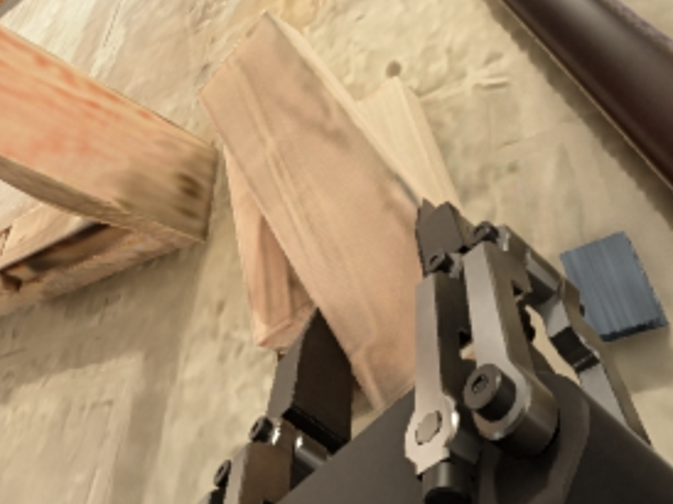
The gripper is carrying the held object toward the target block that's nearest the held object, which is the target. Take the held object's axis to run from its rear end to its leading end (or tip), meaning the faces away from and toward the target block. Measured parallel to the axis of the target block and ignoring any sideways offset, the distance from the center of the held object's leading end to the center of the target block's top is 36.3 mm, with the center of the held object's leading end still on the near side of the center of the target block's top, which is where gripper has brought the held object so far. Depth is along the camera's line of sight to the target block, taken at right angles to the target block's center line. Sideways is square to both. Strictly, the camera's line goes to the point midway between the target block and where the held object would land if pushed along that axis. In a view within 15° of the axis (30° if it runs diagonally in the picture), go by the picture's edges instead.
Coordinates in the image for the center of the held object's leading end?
(345, 187)
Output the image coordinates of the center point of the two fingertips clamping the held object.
(379, 251)
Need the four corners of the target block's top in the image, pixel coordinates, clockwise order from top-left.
(327, 121), (396, 74), (507, 367), (394, 415)
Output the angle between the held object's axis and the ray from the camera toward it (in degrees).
34.9
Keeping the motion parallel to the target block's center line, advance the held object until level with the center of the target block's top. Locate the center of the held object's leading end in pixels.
(393, 219)
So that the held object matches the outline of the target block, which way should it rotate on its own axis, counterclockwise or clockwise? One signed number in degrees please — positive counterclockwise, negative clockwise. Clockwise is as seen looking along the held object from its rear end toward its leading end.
-13.6
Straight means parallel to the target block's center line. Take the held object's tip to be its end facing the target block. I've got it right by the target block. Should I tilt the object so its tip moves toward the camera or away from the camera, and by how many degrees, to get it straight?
Tip toward the camera, 12.1°
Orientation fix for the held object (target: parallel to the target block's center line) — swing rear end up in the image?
Yes
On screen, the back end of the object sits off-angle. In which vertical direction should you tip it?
Up
